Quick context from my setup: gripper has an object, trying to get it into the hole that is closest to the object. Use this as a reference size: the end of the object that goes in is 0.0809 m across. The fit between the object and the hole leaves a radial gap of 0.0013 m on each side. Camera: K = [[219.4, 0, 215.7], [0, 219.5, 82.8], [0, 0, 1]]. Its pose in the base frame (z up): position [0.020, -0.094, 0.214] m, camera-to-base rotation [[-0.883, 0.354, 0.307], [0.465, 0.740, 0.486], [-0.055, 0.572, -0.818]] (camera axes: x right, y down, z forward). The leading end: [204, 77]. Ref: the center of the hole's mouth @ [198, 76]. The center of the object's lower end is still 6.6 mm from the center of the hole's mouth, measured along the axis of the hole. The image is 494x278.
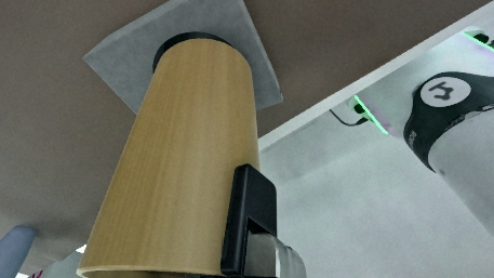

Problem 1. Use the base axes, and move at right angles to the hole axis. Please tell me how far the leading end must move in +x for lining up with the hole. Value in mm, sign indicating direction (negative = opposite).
7
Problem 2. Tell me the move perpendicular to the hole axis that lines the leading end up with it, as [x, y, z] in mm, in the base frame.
[6.5, -0.2, 0.0]
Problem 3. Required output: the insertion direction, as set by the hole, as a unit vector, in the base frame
[0.00, 0.00, -1.00]
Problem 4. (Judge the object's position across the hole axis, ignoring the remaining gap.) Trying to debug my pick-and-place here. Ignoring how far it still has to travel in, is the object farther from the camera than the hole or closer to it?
Closer
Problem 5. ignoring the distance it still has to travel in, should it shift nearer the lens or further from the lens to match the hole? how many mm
further from the lens, 4 mm
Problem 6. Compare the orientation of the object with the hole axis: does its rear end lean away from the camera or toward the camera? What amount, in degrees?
Away, 8 deg
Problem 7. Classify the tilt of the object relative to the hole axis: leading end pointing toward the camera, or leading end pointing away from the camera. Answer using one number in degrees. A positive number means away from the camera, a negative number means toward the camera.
-8
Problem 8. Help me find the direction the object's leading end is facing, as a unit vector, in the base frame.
[-0.06, -0.12, -0.99]
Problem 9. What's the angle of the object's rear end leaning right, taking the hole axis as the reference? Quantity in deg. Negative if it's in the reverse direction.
2
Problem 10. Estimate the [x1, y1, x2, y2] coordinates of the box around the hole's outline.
[152, 31, 245, 111]
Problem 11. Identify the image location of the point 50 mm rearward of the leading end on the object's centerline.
[198, 125]
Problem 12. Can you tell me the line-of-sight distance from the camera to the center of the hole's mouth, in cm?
19.7 cm
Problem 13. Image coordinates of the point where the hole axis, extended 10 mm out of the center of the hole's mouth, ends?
[197, 82]
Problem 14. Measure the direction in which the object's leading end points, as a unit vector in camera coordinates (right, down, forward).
[0.05, -0.68, 0.73]
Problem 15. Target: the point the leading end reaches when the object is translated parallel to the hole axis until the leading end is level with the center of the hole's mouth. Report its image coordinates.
[205, 73]
